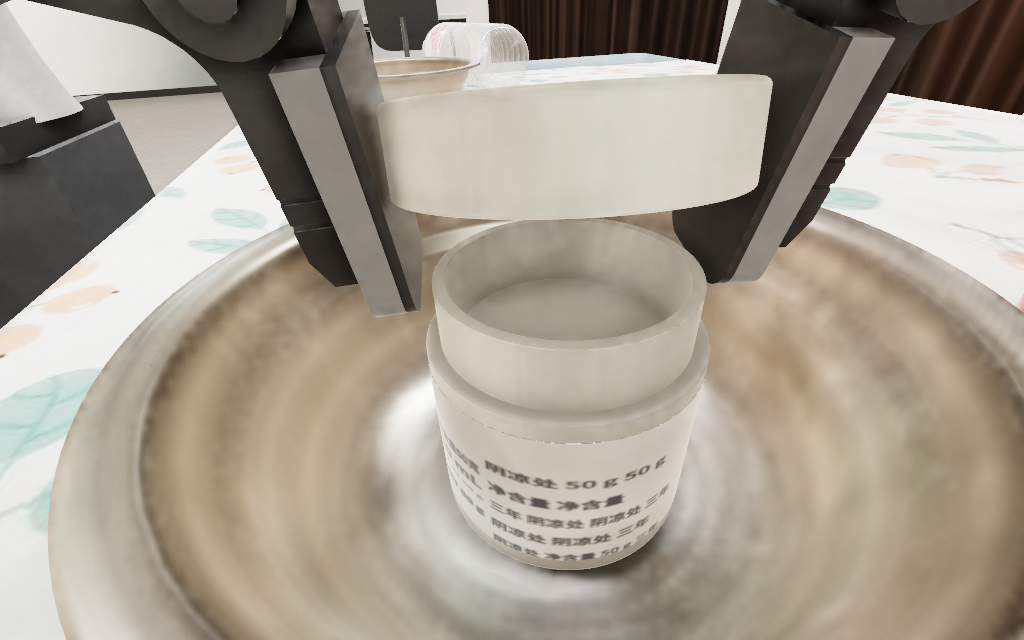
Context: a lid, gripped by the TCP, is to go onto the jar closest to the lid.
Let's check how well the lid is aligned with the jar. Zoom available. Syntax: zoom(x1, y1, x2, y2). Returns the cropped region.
zoom(420, 0, 950, 530)
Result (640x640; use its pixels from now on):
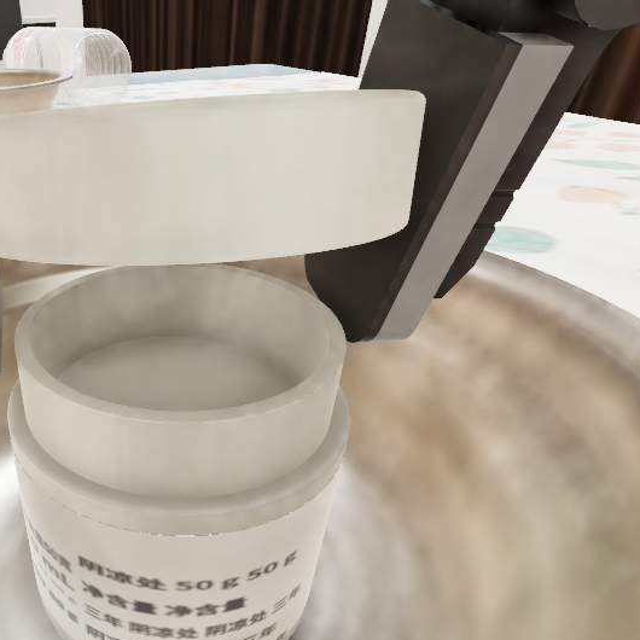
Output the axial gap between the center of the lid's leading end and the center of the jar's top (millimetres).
12.9 mm
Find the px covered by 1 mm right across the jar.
7.6
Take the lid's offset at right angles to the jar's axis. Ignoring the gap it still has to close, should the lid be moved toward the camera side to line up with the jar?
Yes
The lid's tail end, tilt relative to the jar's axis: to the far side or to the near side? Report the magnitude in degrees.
far side, 10.8°
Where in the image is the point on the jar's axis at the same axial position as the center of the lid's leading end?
(177, 227)
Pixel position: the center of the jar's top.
(175, 322)
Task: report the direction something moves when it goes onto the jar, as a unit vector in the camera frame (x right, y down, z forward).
[0.04, 0.82, 0.56]
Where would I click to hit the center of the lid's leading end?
(176, 222)
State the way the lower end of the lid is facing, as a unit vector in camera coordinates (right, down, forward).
[0.06, 0.92, 0.40]
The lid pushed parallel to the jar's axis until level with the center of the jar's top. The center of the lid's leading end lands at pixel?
(173, 316)
